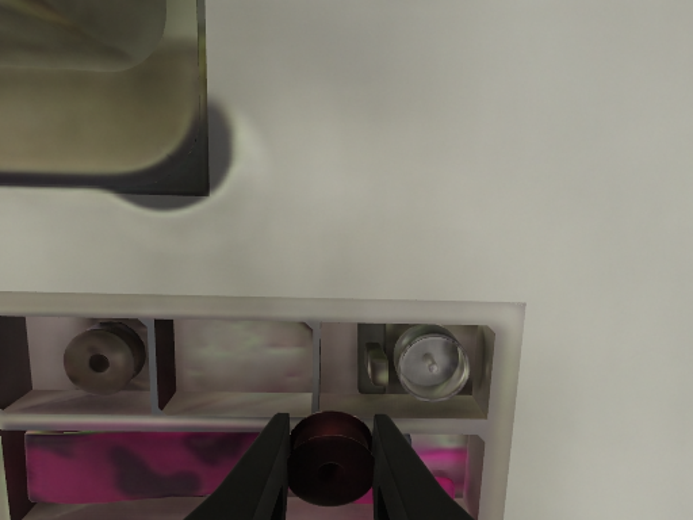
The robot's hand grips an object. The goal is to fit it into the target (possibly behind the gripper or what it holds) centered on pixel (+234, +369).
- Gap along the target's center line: 22.3 mm
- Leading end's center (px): (330, 444)
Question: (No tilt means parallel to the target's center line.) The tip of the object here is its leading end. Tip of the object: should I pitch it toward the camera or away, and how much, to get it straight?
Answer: Away, 11°
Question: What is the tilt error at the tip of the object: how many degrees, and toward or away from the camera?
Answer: 11° toward the camera
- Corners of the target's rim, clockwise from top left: (153, 318), (313, 321), (311, 417), (158, 415)
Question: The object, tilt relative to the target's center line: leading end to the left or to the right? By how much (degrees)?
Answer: Left, 3°
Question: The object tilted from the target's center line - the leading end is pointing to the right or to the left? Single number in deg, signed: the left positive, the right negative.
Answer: 3
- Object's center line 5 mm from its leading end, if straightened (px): (330, 457)
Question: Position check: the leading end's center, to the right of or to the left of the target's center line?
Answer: Right
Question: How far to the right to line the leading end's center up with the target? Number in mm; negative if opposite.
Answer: -28.8
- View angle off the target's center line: 26°
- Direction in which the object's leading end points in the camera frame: [-0.03, -0.37, 0.93]
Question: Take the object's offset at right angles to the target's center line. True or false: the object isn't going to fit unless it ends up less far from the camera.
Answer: True
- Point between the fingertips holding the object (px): (331, 434)
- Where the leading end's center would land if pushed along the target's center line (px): (330, 400)
